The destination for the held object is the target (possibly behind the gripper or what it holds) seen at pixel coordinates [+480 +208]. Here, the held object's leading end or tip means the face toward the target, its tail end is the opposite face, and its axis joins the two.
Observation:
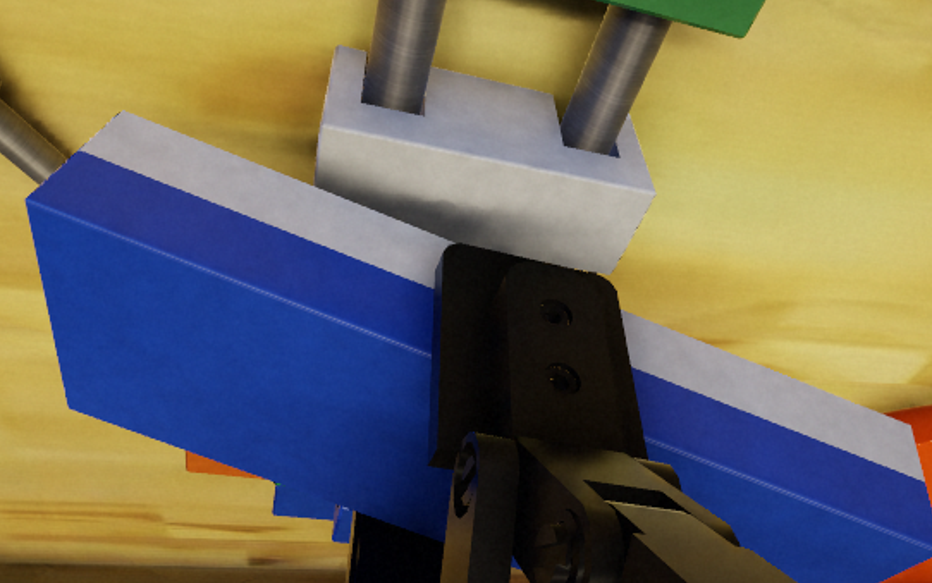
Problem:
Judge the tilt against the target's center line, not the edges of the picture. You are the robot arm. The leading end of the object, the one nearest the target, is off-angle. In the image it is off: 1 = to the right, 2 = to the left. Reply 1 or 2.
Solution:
1

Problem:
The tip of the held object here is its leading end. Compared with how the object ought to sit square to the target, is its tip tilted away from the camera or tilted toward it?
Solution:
Away from the camera

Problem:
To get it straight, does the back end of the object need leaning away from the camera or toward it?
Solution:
Away from the camera

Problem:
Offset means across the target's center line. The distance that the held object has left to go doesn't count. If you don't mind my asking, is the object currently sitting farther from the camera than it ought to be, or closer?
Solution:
farther

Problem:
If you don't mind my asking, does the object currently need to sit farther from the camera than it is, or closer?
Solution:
closer

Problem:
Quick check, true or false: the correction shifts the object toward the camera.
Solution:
True

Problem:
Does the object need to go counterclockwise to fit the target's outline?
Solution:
Yes

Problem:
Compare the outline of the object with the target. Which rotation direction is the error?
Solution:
Clockwise

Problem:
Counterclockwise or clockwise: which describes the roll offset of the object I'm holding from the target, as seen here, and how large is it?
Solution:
Clockwise, 5°.
